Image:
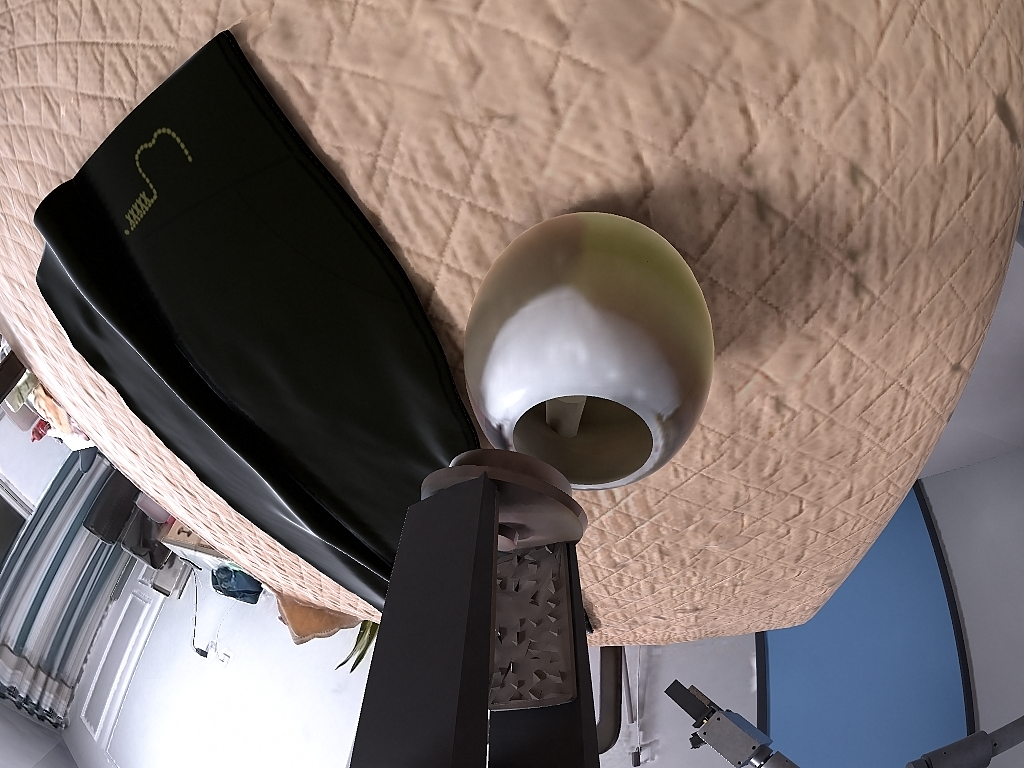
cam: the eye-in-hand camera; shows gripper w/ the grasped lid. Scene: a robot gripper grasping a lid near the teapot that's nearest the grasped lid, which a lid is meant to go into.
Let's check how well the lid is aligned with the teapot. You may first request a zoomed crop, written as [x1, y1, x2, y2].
[370, 230, 750, 610]
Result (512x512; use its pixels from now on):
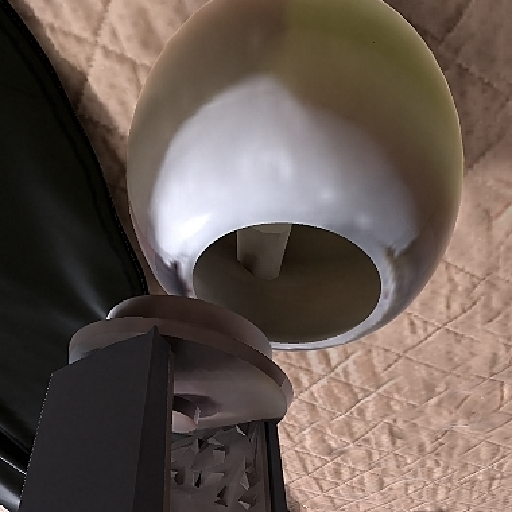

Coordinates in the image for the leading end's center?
(188, 344)

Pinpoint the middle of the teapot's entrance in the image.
(286, 290)

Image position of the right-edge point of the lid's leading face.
(272, 360)

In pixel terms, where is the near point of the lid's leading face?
(189, 297)

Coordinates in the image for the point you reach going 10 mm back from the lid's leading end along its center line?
(177, 387)

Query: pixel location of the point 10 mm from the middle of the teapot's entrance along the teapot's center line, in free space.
(282, 329)

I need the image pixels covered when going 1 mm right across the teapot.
4.8

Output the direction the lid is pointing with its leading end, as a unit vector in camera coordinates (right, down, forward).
[0.21, -0.71, 0.67]

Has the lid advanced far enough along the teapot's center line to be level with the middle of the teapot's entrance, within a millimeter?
no

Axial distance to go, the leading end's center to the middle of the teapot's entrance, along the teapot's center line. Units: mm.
11.5 mm

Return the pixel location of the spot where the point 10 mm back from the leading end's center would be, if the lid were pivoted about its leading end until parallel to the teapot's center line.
(179, 386)

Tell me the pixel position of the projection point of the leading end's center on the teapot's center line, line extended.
(282, 336)

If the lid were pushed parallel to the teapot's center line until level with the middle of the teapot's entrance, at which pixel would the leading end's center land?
(197, 301)

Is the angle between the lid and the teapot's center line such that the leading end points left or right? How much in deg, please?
2° right

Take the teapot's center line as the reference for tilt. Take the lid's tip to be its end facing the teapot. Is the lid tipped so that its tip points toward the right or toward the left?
Its tip points toward the right.

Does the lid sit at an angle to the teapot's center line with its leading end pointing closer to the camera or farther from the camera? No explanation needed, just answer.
closer

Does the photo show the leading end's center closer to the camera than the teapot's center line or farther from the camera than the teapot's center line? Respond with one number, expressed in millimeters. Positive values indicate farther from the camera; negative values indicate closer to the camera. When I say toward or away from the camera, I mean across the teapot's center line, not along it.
8.2

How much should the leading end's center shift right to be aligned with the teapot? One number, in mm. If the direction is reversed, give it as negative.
18.4
